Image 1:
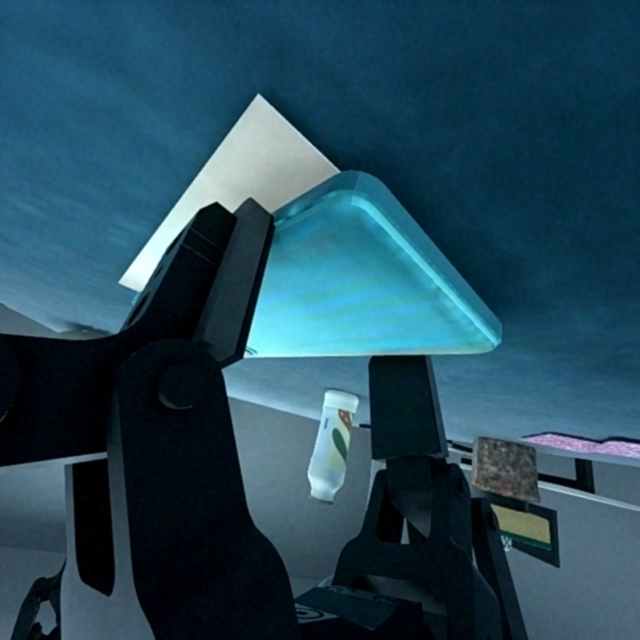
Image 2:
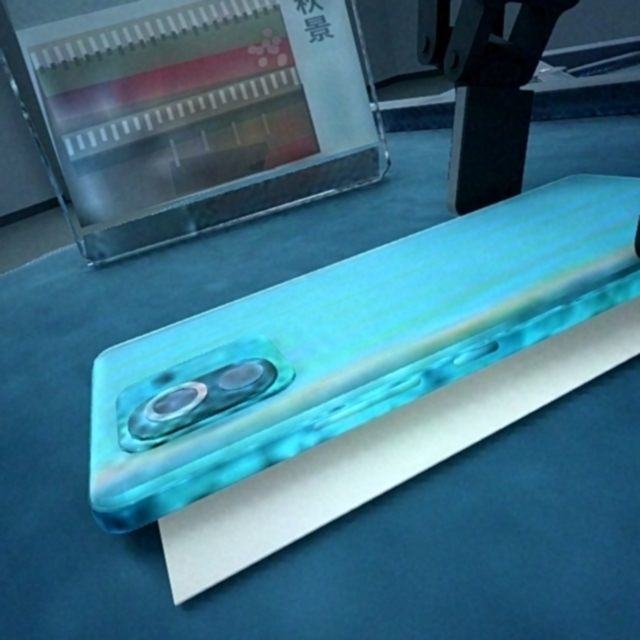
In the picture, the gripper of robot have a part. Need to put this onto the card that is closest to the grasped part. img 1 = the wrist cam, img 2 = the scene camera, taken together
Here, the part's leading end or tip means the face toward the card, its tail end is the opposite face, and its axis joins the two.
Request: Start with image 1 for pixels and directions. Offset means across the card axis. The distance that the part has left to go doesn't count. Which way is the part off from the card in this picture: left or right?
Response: right

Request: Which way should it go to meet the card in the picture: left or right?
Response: Left

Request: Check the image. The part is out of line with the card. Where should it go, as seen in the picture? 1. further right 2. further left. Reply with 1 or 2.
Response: 2

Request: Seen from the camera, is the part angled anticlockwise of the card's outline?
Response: No

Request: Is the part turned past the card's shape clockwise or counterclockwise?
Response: clockwise

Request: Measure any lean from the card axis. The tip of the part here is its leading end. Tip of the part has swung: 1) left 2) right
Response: 2

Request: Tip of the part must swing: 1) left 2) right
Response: 1
